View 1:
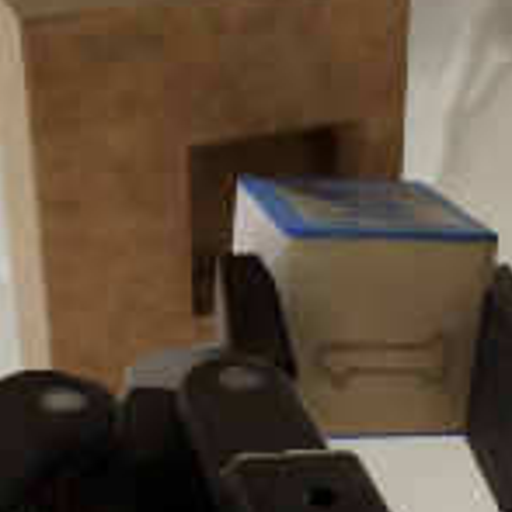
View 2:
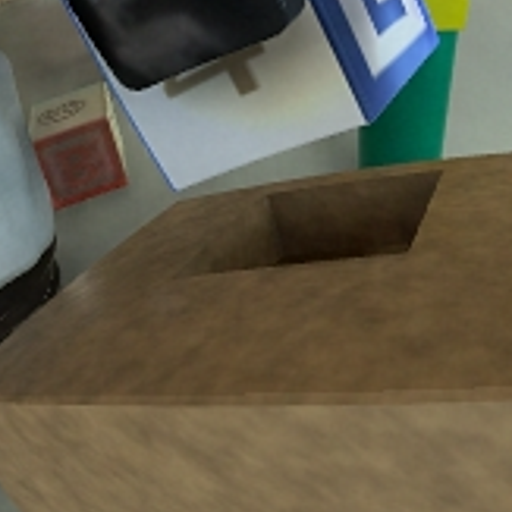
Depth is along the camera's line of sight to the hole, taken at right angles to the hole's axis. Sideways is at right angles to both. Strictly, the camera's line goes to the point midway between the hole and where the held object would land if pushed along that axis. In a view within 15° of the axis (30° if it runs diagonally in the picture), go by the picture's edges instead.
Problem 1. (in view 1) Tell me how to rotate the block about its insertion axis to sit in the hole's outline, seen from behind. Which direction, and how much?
Counterclockwise, 8.1 degrees
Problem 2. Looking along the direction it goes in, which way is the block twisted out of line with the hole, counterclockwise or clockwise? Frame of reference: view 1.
It's twisted 8.1° clockwise out of line.
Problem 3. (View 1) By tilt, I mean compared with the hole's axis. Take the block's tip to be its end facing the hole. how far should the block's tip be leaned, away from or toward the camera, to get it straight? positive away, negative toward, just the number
-13.8°
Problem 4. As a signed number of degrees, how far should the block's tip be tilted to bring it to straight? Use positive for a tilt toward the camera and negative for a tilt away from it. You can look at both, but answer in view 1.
+13.8°
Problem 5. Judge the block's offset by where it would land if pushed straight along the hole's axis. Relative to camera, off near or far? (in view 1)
Far
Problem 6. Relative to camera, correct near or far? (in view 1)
Near
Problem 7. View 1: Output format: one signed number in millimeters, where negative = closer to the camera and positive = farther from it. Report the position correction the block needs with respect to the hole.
-2.4
